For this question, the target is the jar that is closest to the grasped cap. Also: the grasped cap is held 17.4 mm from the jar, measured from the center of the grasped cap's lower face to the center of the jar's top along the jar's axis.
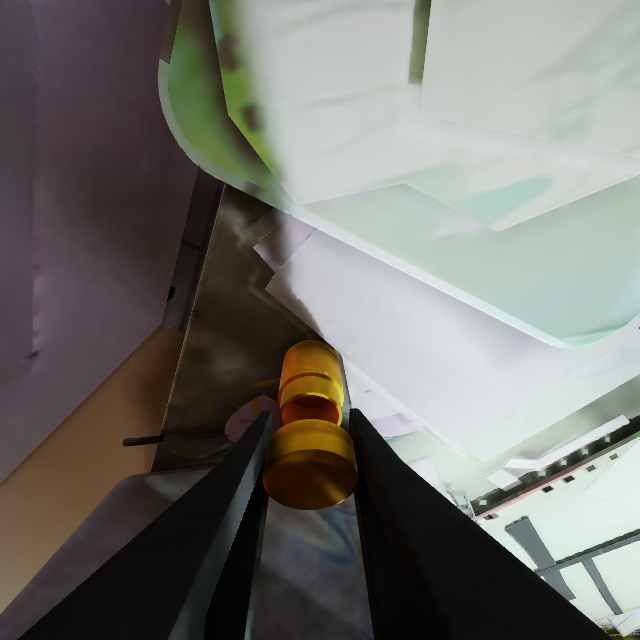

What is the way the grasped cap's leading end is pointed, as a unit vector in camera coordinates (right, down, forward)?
[-0.03, -0.45, 0.89]
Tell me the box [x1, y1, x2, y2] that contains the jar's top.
[278, 392, 342, 439]
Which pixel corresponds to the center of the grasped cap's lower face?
[310, 451]
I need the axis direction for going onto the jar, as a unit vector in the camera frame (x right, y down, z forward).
[-0.02, -0.45, 0.89]
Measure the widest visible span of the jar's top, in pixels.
63
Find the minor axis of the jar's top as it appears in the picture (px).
47
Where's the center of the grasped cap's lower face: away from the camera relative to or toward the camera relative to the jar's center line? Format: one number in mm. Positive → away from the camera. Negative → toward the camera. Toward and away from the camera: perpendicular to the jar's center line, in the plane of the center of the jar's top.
-2
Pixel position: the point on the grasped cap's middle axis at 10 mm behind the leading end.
[310, 479]
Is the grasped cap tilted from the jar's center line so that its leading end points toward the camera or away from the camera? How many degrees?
0 degrees
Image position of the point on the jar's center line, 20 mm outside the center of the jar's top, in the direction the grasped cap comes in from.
[309, 463]
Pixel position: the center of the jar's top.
[310, 417]
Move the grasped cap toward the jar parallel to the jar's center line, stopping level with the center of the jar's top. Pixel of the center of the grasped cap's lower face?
[311, 412]
